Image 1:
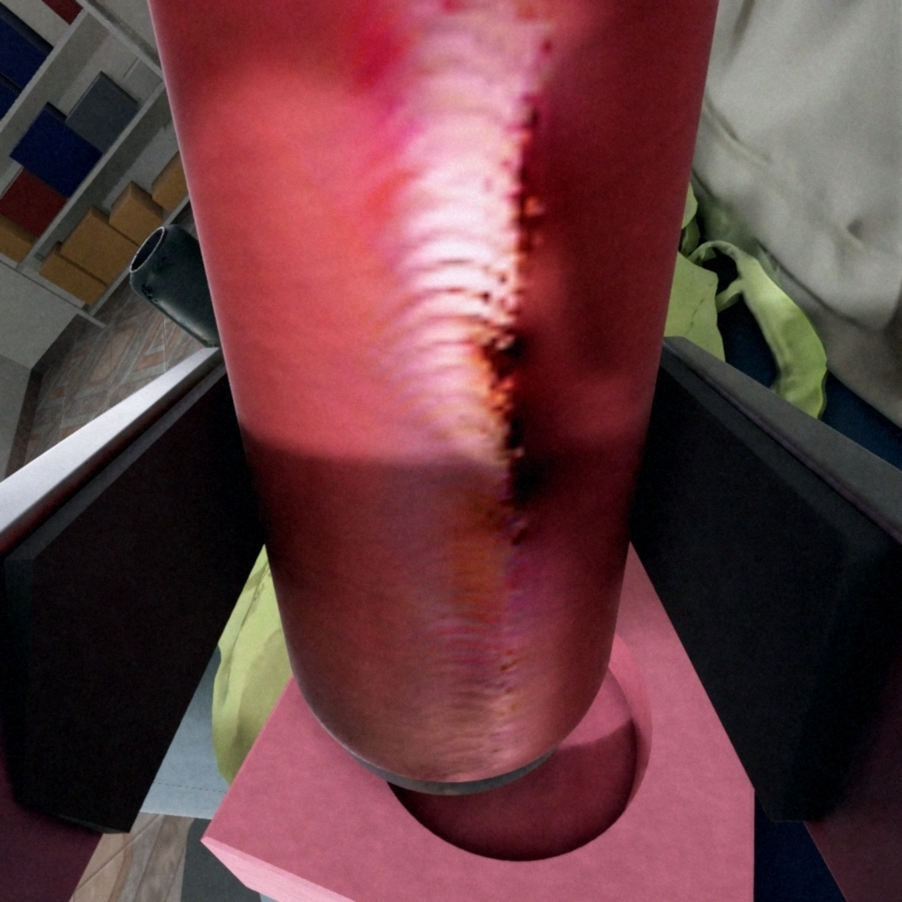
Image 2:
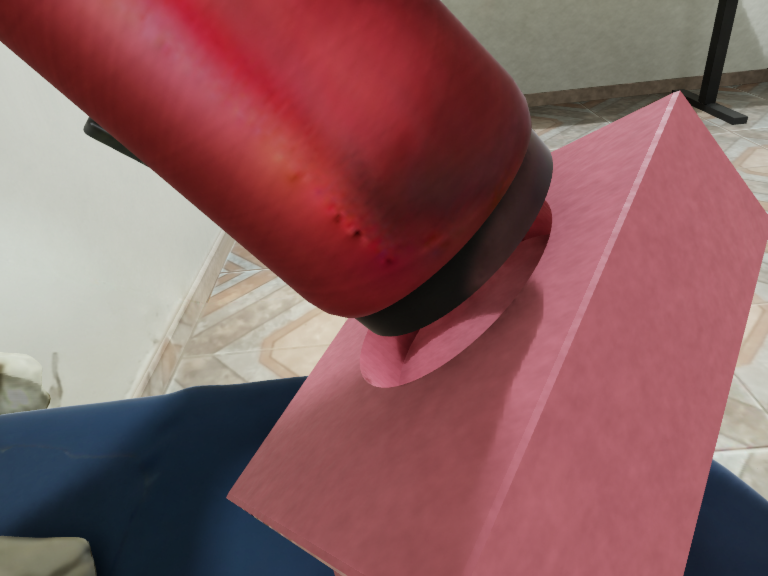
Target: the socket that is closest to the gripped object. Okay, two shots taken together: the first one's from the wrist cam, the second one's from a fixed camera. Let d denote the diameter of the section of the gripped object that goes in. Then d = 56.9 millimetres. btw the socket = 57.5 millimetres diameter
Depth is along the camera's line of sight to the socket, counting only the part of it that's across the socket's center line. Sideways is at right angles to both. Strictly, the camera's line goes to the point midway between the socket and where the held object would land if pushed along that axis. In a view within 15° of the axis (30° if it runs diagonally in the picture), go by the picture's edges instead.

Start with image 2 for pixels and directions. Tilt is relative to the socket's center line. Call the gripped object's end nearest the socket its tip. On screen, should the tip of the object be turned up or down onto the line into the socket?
down
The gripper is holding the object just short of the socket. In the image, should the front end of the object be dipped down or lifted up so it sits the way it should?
down
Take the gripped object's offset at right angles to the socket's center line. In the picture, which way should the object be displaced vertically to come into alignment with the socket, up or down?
Down
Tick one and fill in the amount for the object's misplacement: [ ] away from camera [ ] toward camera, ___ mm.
Toward camera, 9.3 mm
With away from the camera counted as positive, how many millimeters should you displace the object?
9.3 mm
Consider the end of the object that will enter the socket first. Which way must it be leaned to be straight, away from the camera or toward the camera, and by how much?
Toward the camera, 5°
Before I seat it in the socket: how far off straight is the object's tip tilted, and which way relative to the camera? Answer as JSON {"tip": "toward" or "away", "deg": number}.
{"tip": "away", "deg": 5}
